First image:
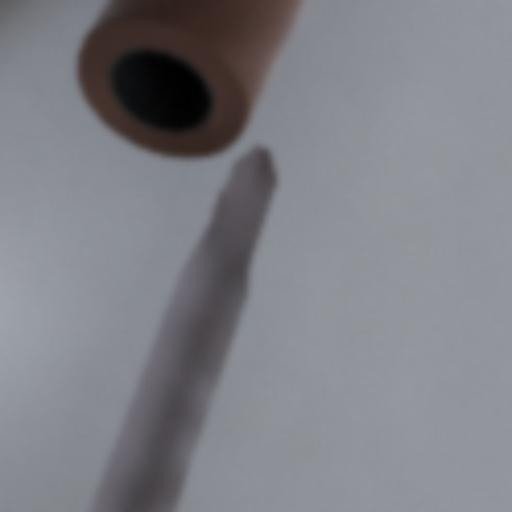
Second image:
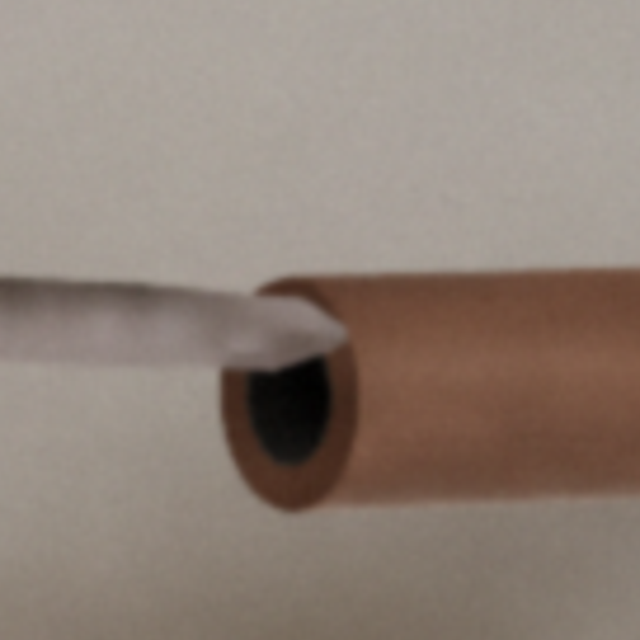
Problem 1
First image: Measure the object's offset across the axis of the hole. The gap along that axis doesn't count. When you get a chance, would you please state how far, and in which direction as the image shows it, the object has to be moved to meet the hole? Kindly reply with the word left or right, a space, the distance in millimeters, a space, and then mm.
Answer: left 8.8 mm
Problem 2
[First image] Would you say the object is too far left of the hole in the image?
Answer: No
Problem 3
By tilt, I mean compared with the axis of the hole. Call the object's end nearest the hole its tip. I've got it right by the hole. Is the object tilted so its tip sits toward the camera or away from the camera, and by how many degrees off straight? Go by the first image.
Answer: Tip away from the camera, 3°
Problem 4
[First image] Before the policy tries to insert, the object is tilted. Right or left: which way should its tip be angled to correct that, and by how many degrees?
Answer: Right, 3 degrees
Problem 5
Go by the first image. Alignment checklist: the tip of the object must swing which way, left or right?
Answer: right
